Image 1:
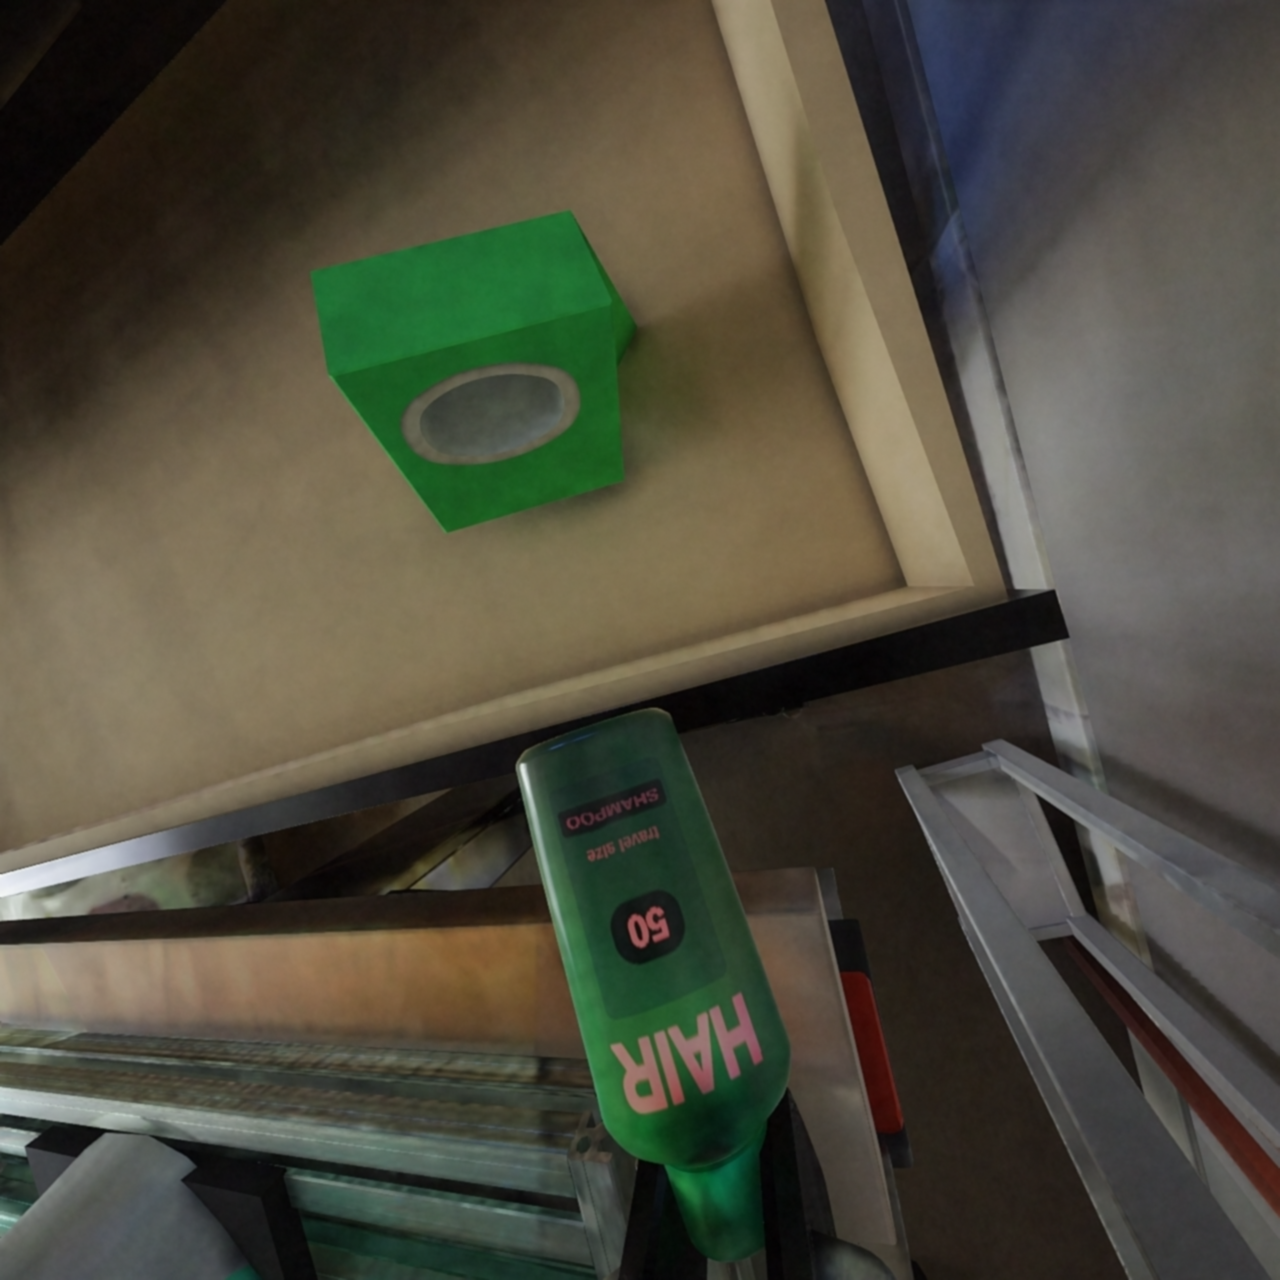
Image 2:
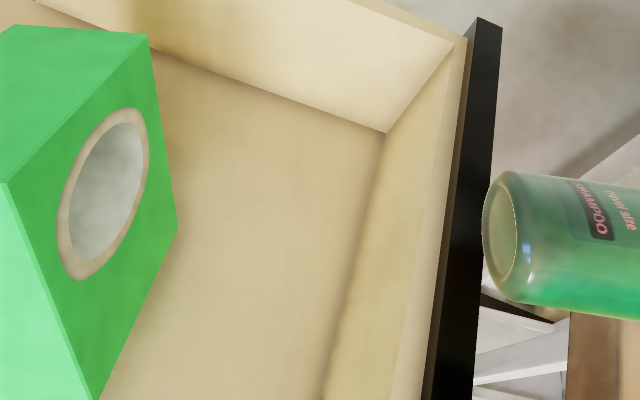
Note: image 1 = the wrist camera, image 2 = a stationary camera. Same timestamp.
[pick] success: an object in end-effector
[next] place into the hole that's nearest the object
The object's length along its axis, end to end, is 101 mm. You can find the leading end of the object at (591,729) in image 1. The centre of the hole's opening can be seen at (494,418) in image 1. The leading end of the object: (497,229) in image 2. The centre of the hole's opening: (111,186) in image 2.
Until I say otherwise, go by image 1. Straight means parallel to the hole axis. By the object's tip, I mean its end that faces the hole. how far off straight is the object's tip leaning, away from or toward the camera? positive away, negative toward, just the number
-4.1°
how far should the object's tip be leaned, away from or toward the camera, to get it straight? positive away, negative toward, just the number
+4.1°
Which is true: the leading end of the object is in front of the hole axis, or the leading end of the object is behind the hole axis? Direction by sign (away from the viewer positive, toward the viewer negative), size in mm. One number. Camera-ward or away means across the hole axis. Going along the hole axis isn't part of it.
3.0
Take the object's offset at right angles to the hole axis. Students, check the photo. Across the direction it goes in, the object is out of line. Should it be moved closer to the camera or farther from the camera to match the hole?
Closer
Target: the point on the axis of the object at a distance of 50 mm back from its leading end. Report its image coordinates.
(656,941)
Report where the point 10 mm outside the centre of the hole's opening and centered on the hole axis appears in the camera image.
(502,442)
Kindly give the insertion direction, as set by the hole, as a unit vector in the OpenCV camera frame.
[-0.33, -0.89, 0.31]
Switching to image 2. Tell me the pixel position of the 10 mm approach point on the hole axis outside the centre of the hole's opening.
(148,190)
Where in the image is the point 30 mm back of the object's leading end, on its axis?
(612,246)
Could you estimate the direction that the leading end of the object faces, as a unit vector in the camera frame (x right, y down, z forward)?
[-0.99, -0.15, 0.00]
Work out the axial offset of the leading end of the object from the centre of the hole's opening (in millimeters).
102.0 mm
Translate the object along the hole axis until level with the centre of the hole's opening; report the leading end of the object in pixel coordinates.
(112,196)
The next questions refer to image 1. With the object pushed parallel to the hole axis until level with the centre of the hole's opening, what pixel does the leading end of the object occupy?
(496,425)
